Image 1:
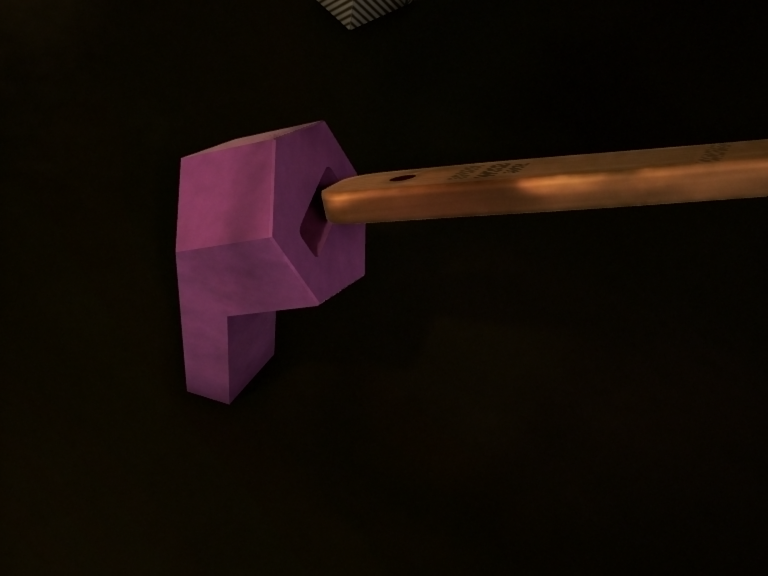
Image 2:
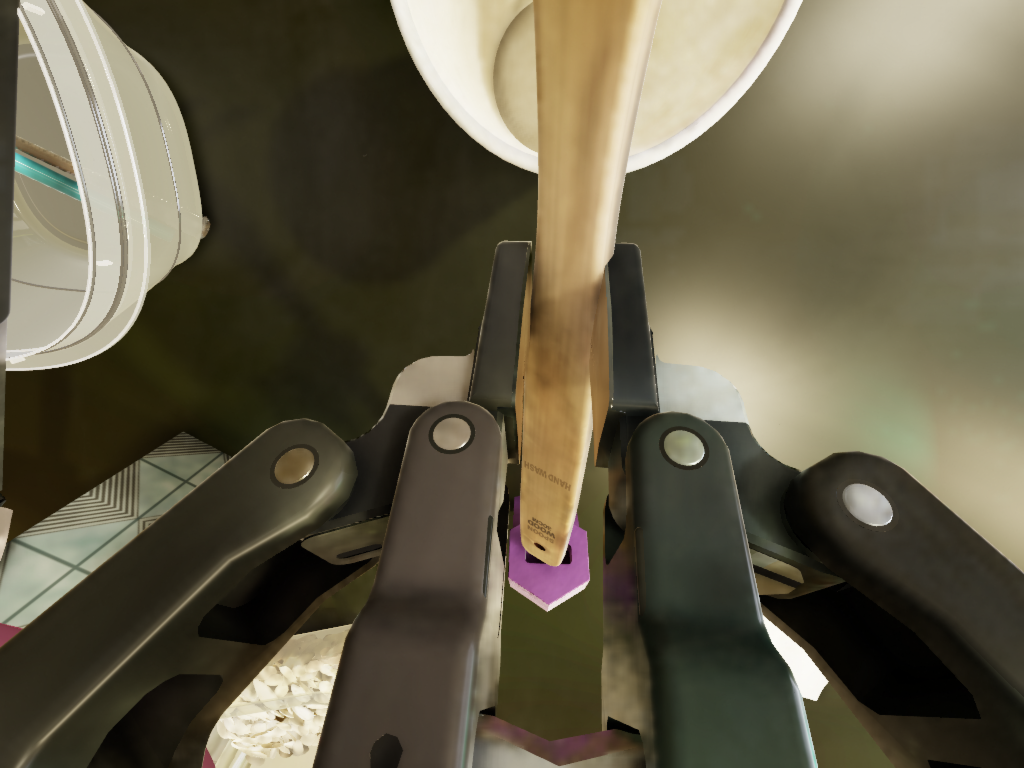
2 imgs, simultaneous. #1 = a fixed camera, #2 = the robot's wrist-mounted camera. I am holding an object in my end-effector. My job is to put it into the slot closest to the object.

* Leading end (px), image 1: [330, 200]
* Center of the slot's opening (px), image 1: [322, 210]
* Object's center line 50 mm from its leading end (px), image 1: [531, 180]
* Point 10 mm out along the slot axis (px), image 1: [358, 204]
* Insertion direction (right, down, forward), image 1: [-0.86, 0.10, 0.49]
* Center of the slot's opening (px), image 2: [548, 553]
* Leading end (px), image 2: [542, 553]
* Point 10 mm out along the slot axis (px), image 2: [549, 548]
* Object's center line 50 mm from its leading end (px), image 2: [545, 515]
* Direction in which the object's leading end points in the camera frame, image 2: [0.03, 0.62, 0.78]
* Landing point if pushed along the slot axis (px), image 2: [542, 553]
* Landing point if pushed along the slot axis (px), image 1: [325, 201]

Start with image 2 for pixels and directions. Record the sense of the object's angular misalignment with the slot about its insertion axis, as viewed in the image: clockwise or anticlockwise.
clockwise

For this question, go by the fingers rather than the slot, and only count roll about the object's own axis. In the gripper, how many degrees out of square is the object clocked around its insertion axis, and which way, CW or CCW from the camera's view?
26° CW

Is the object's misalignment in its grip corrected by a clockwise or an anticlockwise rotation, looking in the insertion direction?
Anticlockwise

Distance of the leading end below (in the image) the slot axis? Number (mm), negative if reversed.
0

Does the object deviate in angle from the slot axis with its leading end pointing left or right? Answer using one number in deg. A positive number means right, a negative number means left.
-1

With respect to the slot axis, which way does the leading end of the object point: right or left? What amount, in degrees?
Left, 1°

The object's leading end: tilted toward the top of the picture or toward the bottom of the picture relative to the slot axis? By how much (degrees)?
Down, 4°

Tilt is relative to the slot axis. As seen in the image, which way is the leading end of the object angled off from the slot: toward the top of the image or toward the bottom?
bottom

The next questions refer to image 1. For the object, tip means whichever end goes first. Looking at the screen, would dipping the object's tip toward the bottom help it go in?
Yes

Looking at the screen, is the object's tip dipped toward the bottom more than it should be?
No
